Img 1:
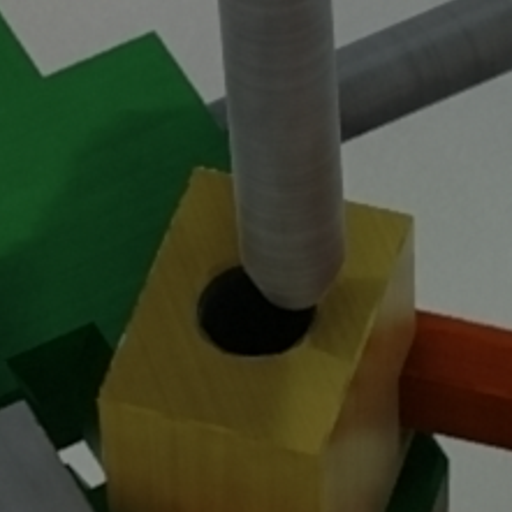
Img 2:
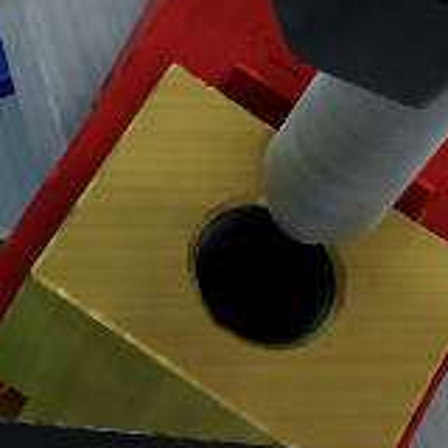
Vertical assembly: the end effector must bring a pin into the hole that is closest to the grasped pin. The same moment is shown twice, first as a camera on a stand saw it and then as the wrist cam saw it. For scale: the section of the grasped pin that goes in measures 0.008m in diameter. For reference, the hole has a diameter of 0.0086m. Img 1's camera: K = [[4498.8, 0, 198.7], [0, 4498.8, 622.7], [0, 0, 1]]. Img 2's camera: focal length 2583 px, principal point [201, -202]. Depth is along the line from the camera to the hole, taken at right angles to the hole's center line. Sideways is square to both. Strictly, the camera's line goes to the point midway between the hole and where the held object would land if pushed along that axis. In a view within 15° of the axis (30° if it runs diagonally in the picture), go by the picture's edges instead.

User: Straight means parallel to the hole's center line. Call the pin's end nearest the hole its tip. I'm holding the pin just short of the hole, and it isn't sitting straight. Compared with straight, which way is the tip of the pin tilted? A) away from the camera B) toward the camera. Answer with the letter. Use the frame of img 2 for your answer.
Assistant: A

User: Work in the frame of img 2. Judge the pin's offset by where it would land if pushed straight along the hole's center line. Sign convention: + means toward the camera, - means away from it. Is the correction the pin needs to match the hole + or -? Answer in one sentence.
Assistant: The correction is +.
